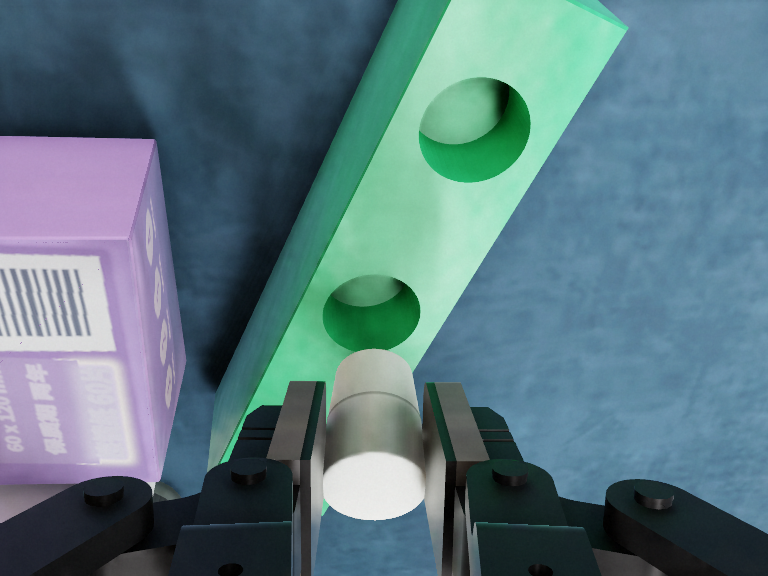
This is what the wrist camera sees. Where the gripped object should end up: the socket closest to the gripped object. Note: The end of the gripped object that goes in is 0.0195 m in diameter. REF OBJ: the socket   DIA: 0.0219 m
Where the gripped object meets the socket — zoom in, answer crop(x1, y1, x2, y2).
crop(210, 246, 540, 576)
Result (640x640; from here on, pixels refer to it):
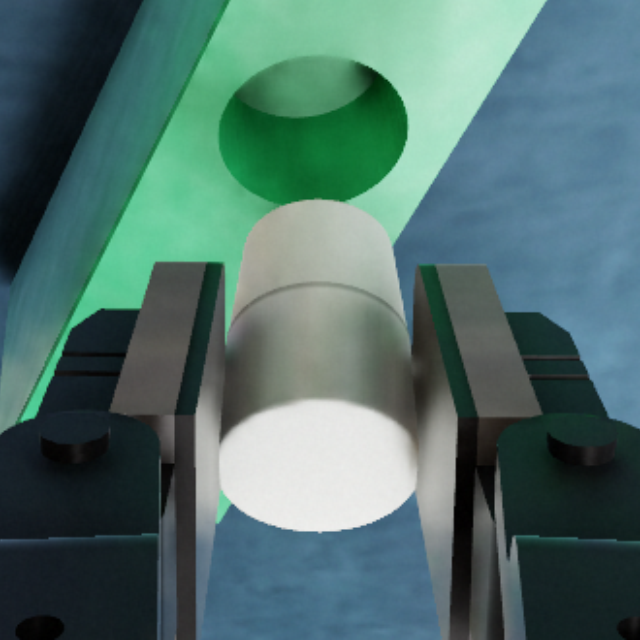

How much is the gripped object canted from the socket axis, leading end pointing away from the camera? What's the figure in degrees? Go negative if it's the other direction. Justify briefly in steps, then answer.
If it were straight, the gripped object would be seen about 42° from end-on
It's seen about 45° from end-on
Its back end leans 45 - 42 = 3° away from the camera, so its leading end points towards the camera
So: -3

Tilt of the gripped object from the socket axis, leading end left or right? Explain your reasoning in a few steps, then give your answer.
Leading end at (318, 252)
30 mm back along its center line: (318, 471)
If it were straight, that would be at (346, 459)
The difference has a component of 29.4 px left
At about 10.37 px/mm, that's 29.4 / 10.37 = 2.8 mm
Its back end leans asin(2.8 / 30) = 5° that way, so its leading end points right
So: Right

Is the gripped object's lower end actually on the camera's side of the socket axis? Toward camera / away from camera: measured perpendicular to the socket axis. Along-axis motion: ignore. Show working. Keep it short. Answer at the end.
Leading end at (318, 252), socket at (313, 134)
Gap along the axis ≈ 11.2 mm
Pushed straight in, it lands at (309, 188)
Its miss has a component of 53.4 px away from the camera
Scale that way ≈ 6.72 px/mm
Offset = 53.4 / 6.72 = 7.9 mm
So: No

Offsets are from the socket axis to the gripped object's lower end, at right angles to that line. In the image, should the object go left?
No

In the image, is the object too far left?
Yes
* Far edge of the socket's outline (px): (323, 206)
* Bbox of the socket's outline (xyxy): [218, 55, 408, 207]
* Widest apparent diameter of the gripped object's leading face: 150 px
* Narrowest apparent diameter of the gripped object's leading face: 107 px
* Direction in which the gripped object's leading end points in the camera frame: [-0.01, -0.62, 0.79]
